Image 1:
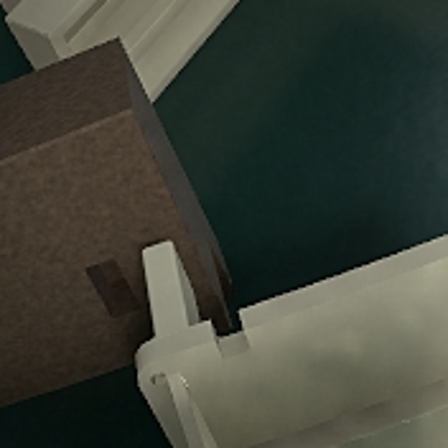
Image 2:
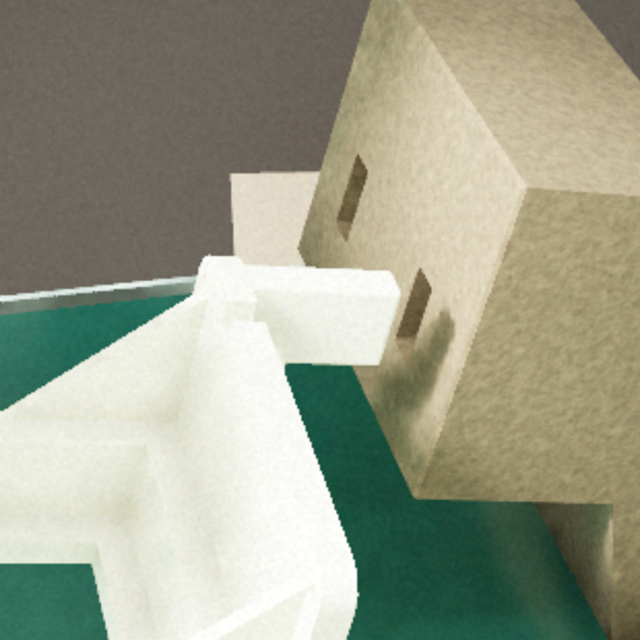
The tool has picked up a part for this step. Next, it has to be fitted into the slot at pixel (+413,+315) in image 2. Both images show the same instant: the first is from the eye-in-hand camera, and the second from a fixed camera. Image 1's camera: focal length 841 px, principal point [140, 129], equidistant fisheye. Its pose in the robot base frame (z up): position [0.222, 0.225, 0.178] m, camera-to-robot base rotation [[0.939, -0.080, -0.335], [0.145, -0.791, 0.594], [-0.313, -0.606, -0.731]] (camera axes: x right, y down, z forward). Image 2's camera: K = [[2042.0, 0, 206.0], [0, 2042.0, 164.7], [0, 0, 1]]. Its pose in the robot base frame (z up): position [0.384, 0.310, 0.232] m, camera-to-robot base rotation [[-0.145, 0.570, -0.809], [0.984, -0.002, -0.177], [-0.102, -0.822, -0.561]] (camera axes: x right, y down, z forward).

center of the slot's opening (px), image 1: [113, 289]
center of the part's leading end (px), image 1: [168, 270]
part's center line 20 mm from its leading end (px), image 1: [184, 360]
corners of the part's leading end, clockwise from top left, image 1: [140, 248], [171, 237], [194, 291], [165, 301]
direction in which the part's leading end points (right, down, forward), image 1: [-0.09, -0.50, 0.86]
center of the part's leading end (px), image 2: [386, 318]
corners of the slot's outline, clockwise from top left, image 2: [419, 265], [432, 289], [406, 364], [394, 340]
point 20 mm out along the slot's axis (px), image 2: [275, 307]
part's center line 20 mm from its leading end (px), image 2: [237, 313]
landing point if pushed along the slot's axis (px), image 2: [456, 322]
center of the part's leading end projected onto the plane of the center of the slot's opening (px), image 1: [160, 234]
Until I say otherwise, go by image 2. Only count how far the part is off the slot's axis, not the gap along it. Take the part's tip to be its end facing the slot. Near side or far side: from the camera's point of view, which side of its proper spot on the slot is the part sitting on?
Near side
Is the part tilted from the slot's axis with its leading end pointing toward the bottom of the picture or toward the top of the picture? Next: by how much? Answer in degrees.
up, 1°
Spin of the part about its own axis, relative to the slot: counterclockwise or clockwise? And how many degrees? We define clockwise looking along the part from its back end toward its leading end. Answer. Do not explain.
clockwise, 2°
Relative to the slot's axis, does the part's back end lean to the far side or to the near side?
far side
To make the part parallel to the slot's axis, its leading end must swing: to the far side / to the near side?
far side
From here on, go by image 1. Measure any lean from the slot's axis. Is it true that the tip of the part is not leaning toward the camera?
No
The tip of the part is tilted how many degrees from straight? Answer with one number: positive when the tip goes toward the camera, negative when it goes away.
+2°
